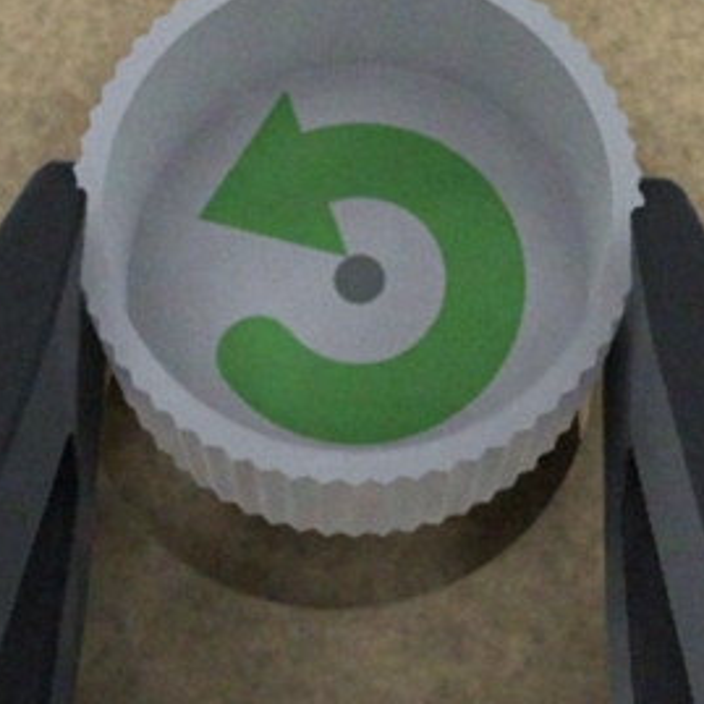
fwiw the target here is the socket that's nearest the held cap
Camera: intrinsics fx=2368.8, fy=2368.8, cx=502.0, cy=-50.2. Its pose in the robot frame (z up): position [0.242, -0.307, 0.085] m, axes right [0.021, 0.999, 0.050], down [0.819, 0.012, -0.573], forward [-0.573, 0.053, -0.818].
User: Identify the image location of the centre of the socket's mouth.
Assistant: (340, 362)
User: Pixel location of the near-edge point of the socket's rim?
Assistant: (341, 609)
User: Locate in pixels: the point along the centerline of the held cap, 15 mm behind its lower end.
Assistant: (359, 209)
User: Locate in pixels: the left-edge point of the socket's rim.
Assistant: (85, 366)
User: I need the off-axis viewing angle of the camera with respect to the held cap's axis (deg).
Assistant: 17°
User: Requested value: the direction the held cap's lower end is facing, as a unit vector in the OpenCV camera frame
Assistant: [-0.05, 0.42, 0.91]
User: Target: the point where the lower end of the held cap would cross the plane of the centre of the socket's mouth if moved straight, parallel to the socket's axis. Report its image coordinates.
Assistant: (358, 346)
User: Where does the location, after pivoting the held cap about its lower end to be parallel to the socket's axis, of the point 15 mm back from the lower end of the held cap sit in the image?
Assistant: (359, 166)
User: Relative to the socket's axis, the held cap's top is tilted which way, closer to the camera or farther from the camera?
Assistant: closer
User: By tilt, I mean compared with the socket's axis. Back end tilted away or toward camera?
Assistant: toward
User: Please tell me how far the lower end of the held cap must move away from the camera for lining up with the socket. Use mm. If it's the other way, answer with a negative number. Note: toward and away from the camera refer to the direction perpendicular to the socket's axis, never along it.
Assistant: -1.1
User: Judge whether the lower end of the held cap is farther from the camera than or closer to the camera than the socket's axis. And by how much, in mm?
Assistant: farther, 1.1 mm
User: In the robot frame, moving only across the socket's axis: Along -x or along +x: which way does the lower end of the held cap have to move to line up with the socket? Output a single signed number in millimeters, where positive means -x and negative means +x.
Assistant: -1.2
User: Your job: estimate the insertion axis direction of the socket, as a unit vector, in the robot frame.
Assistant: [0.00, 0.00, -1.00]
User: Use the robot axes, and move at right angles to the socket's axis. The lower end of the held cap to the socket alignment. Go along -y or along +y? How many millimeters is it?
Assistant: -y, 1.2 mm
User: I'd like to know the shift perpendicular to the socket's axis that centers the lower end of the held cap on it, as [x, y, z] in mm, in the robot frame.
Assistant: [1.2, -1.2, 0.0]
